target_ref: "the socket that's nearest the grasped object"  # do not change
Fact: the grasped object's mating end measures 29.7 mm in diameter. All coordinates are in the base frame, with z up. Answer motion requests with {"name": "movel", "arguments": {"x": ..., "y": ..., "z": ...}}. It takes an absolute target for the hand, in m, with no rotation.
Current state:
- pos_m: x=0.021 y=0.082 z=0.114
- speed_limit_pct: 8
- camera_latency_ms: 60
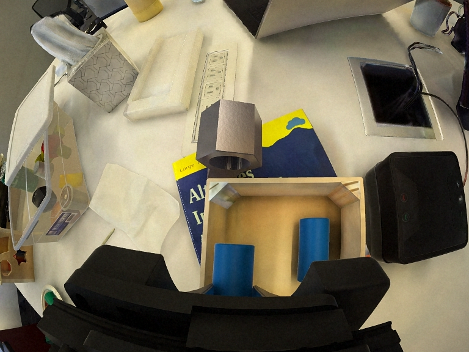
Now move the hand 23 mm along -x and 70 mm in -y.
{"name": "movel", "arguments": {"x": -0.002, "y": 0.012, "z": 0.114}}
